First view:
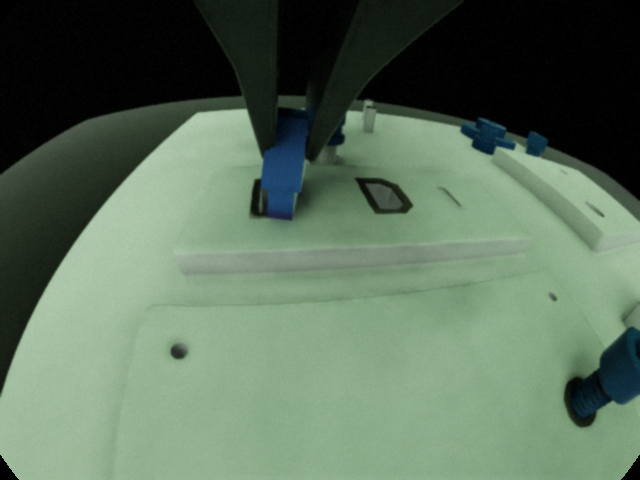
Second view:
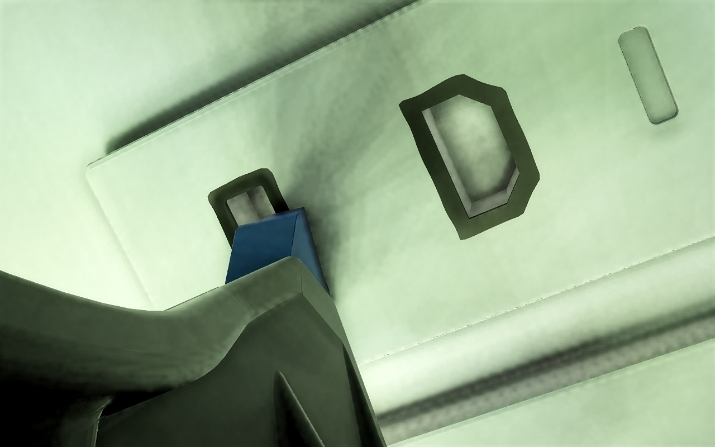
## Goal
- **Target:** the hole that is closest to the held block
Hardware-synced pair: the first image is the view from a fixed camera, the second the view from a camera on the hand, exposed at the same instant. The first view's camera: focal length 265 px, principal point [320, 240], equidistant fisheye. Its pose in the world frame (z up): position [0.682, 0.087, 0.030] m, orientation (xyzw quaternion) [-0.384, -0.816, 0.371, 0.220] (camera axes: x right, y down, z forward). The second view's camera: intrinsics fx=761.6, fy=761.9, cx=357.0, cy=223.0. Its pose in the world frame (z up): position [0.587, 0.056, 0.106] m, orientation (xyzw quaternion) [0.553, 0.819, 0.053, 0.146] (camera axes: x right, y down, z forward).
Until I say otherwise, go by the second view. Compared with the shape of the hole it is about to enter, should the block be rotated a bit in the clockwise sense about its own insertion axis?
No
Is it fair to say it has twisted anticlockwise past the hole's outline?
No
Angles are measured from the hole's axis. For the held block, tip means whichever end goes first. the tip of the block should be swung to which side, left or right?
right
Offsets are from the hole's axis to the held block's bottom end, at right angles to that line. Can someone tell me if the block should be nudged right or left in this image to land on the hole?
It should be nudged left.
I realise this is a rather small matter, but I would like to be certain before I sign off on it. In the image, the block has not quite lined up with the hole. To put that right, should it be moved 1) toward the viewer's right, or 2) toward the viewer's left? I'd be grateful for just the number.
2
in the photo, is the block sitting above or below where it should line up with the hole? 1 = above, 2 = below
2
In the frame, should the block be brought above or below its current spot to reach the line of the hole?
Above
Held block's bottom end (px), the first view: [284, 200]
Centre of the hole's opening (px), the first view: [271, 195]
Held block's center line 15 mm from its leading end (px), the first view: [288, 152]
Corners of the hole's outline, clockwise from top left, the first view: [260, 181], [282, 180], [284, 212], [257, 213]
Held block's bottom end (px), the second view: [300, 264]
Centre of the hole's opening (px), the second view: [268, 245]
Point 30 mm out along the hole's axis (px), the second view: [200, 309]
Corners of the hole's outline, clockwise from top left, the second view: [223, 201], [262, 184], [313, 289], [274, 304]
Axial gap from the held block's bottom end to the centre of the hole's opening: 1 mm
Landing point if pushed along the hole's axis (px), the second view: [301, 262]
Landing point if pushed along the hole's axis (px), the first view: [284, 203]
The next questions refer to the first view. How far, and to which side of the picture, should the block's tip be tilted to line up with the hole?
3° to the right
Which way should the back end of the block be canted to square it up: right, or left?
It should be canted left.
